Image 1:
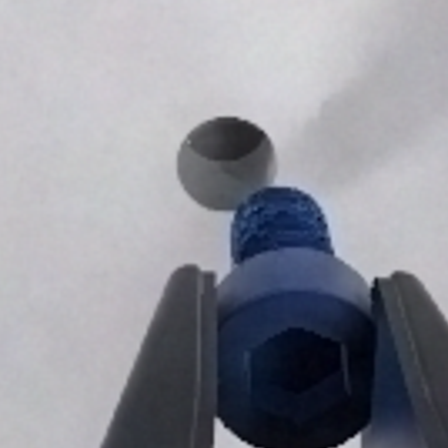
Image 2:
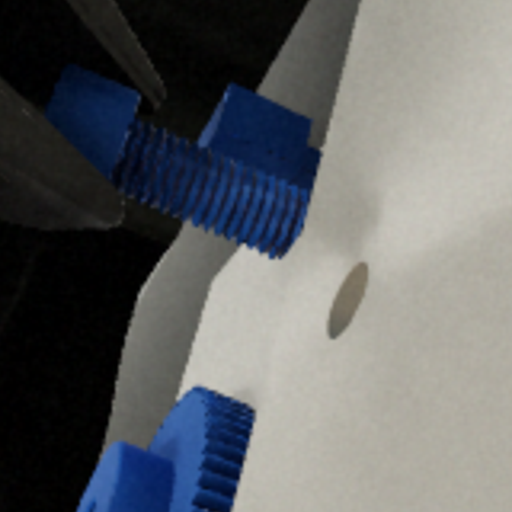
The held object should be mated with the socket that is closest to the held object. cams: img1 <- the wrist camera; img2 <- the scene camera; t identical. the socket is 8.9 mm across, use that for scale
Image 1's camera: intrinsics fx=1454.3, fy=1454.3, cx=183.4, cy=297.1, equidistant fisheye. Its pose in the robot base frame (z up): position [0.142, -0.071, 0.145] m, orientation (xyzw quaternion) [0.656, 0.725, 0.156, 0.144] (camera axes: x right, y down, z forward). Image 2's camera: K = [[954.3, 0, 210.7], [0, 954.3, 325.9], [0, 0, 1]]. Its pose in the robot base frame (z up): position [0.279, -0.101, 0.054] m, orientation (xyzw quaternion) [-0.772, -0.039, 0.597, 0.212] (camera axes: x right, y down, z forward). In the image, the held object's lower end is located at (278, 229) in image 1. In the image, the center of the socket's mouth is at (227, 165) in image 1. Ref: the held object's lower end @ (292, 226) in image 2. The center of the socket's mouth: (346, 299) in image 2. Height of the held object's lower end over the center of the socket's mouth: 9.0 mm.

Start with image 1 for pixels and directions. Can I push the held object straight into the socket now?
No. Shift the held object 4 mm left and 3 mm towards the camera. Then slide it straight in.

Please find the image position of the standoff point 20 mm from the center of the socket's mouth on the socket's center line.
(233, 250)

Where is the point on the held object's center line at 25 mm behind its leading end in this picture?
(292, 357)

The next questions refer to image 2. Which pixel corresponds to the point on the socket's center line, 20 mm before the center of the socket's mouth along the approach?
(180, 228)

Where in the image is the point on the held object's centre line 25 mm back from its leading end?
(72, 135)

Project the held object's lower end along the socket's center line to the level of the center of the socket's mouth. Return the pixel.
(365, 258)

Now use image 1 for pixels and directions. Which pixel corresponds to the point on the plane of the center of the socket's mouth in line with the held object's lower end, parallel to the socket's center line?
(273, 192)
